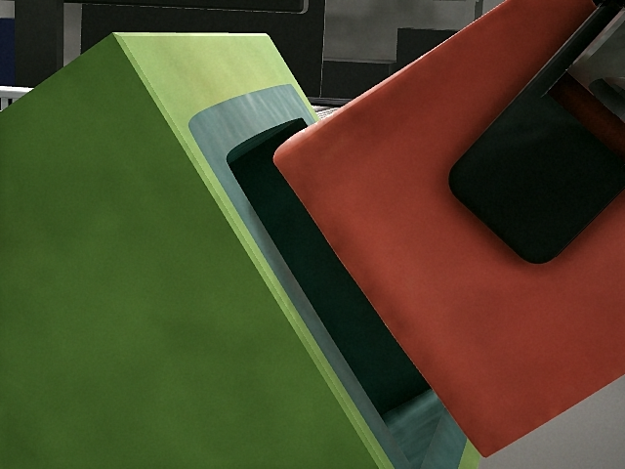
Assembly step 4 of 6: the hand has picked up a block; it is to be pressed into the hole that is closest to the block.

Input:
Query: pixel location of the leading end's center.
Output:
(393, 270)

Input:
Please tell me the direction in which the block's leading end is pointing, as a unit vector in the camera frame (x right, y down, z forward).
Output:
[-0.79, 0.56, 0.24]

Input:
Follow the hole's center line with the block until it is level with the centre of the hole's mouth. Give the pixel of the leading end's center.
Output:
(359, 290)

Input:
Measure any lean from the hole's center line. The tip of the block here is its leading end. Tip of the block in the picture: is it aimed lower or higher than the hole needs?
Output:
lower

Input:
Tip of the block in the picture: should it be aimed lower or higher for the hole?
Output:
higher

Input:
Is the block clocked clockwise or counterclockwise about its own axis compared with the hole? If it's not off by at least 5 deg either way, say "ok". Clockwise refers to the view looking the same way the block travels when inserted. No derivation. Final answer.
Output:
ok

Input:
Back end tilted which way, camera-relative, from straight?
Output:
Away from the camera.

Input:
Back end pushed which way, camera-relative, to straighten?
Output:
Toward the camera.

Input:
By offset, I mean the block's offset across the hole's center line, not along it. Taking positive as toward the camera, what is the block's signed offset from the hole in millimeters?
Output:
+2 mm

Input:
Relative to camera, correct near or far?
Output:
Far

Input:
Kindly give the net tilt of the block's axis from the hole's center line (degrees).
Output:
5
